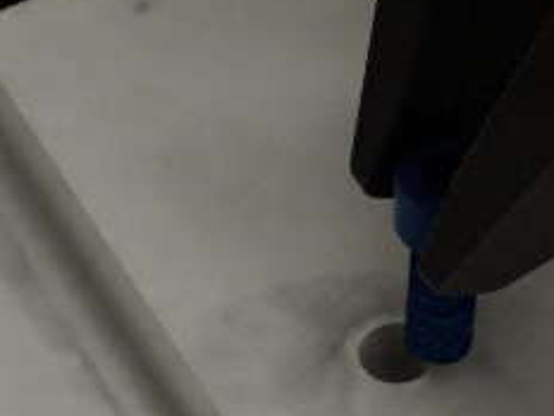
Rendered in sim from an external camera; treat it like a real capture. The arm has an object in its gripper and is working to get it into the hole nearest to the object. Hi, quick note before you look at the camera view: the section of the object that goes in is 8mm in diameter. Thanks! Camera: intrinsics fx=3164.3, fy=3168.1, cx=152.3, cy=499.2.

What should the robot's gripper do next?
Swing the object's top 3° left and 3° towards the camera, pivoting on its lower end. Shift the object 4.8 mm left. Then push it straight in.

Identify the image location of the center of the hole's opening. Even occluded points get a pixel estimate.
x=396, y=352

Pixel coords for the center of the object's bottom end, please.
x=437, y=341

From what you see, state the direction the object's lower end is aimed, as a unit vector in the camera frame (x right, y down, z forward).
[0.01, 0.63, 0.77]

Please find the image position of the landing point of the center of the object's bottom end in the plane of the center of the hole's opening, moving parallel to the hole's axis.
x=437, y=349
